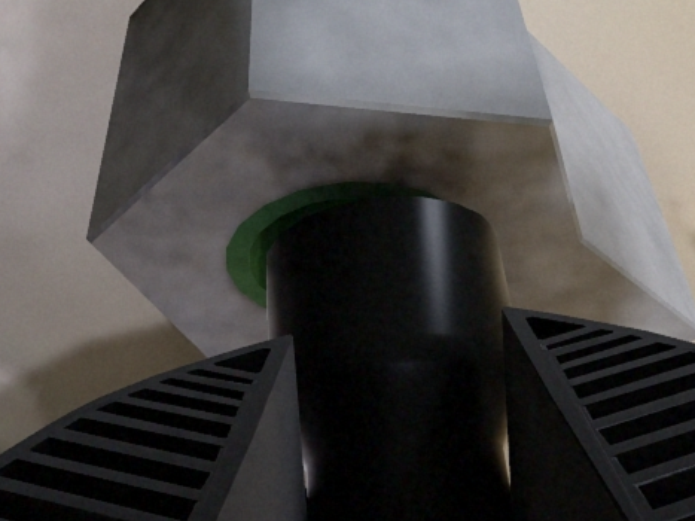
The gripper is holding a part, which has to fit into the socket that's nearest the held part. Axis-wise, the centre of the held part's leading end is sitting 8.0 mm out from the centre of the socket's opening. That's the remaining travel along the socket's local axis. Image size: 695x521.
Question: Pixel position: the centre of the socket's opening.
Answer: [353, 260]

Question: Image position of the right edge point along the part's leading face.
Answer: [498, 247]

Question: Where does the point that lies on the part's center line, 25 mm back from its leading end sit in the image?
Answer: [408, 494]

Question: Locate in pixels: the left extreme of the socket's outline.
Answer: [248, 268]

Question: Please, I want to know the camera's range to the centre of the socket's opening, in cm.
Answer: 11.3 cm

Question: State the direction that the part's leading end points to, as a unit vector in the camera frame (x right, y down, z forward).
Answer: [-0.08, -0.78, 0.62]

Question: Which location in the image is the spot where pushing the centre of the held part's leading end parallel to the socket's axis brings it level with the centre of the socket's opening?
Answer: [377, 201]

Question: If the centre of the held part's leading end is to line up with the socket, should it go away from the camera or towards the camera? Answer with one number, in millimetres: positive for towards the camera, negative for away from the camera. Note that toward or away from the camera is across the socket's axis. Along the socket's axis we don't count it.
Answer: -12

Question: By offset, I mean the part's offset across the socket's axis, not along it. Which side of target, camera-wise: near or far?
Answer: Near.

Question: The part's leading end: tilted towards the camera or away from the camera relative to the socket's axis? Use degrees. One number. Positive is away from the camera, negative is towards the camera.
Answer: -5

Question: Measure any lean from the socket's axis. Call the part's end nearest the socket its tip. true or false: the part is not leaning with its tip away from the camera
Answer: true

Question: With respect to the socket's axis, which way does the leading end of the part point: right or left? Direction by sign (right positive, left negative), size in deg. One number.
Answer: -1
